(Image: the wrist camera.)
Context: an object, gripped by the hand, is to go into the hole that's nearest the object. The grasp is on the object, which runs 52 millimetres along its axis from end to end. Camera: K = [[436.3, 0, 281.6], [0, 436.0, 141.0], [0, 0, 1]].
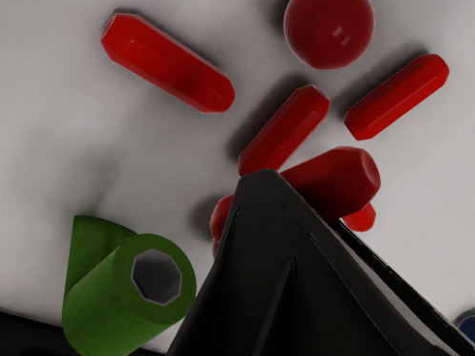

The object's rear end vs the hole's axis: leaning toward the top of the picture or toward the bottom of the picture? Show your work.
Leading end at (222, 229)
50 mm back along its center line: (364, 171)
If it were straight, that would be at (343, 136)
The difference has a component of 40.0 px toward the bottom of the picture
At about 3.93 px/mm, that's 40.0 / 3.93 = 10.2 mm
Its rear end leans asin(10.2 / 50) = 12° that way, so its leading end points toward the top of the picture
Answer: down
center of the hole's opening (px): (157, 276)
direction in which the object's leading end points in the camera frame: [-0.79, 0.39, 0.48]
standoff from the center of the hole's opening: 35.0 mm
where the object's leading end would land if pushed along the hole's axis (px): (159, 277)
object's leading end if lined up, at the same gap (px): (220, 227)
